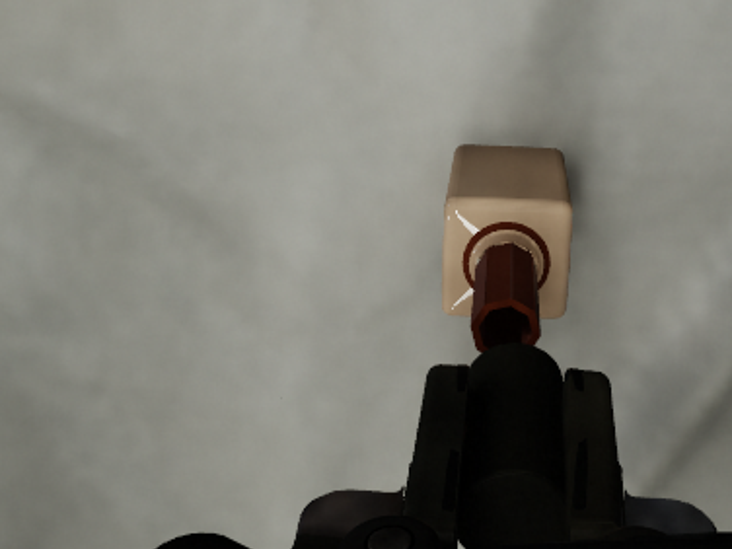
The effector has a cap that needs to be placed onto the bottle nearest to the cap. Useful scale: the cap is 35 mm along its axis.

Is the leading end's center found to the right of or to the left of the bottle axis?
right

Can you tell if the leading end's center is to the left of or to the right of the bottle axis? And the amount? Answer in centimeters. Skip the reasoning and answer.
0.15 cm right

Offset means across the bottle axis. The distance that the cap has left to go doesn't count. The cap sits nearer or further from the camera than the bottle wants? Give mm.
Further, 4.6 mm.

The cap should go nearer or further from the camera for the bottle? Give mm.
Nearer, 4.6 mm.

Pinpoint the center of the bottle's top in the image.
(505, 331)

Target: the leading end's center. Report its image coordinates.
(514, 384)

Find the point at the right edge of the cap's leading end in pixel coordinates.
(563, 384)

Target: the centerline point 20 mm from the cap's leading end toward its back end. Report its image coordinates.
(513, 457)

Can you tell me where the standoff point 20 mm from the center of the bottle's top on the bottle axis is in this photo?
(504, 385)

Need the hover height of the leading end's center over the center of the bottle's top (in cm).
1.14

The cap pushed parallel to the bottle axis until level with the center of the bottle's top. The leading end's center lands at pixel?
(513, 354)

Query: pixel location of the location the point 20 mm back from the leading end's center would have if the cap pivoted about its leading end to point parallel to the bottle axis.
(514, 448)
